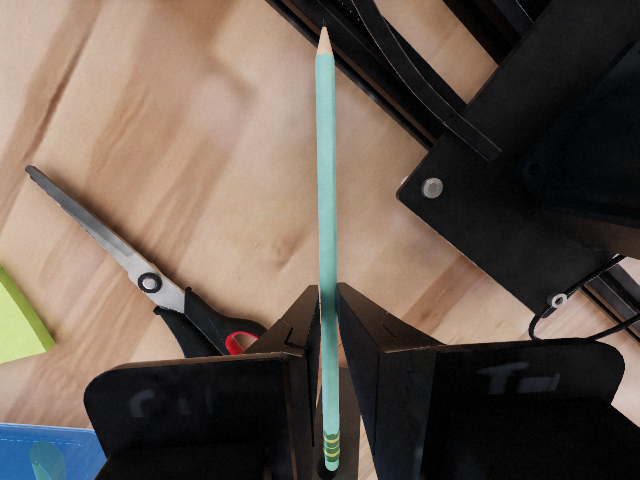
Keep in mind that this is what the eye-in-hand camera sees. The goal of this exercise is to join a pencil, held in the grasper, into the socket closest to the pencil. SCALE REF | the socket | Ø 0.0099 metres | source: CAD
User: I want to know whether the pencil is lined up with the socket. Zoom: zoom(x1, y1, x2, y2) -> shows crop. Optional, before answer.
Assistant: zoom(280, 380, 380, 480)
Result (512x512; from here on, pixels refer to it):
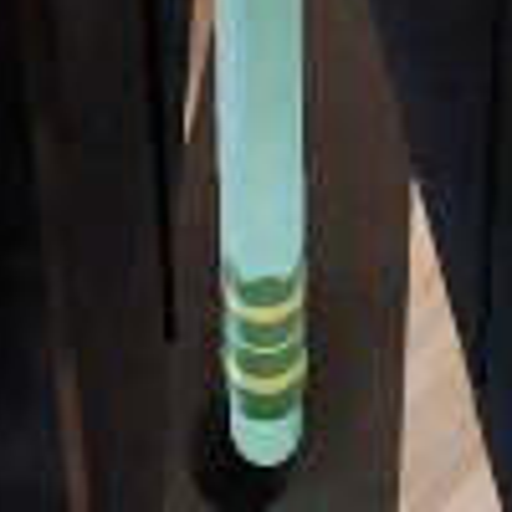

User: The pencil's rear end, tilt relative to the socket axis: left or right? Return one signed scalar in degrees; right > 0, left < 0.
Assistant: -2

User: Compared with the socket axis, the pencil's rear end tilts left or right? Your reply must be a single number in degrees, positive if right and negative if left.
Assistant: -2
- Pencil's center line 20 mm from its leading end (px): (262, 237)
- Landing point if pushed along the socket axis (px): (265, 456)

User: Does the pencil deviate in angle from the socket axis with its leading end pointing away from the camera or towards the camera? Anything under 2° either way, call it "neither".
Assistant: Towards

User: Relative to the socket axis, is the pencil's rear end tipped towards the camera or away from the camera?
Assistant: Away
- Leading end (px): (265, 436)
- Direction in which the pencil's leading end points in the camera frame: [0.02, 0.99, 0.12]
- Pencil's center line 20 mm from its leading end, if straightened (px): (268, 278)
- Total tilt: 11°
